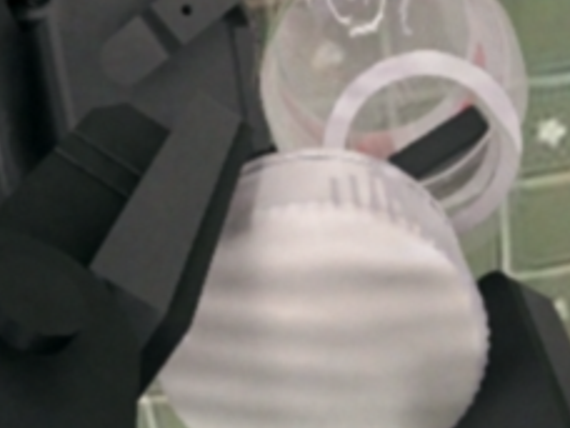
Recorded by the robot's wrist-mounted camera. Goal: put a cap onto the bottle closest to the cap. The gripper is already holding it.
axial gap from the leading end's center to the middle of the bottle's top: 43.6 mm
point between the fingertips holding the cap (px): (326, 298)
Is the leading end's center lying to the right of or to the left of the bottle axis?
left
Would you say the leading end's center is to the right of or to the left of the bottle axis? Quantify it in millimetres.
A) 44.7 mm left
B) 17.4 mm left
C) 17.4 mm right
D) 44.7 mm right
B
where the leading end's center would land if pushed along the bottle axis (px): (314, 156)
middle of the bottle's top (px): (423, 152)
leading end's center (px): (318, 282)
